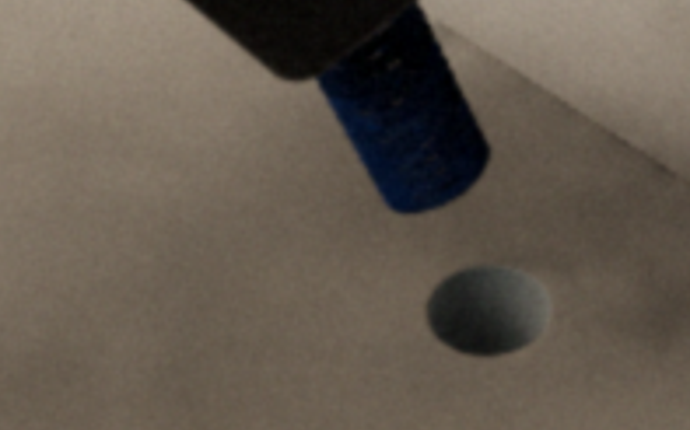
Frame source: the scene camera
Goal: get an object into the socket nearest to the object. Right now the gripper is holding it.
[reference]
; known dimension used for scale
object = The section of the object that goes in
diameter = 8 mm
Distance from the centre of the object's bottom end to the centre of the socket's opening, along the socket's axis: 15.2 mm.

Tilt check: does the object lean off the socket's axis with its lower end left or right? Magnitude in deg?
Right, 23°
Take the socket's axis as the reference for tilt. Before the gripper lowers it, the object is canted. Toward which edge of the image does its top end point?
Left
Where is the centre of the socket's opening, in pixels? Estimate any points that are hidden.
(490, 308)
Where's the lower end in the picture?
(436, 173)
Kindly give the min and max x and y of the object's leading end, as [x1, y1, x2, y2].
[380, 134, 492, 213]
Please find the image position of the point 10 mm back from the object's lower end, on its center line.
(380, 65)
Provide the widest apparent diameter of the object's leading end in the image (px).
119 px
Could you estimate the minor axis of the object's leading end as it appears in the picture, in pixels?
65 px
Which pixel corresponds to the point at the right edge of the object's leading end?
(493, 156)
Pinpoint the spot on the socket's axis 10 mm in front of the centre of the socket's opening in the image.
(496, 216)
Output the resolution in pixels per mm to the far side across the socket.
9.7
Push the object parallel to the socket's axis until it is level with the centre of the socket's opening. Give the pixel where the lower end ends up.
(431, 318)
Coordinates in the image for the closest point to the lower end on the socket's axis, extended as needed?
(499, 165)
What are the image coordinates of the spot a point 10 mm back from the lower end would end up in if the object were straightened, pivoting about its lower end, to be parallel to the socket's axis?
(440, 63)
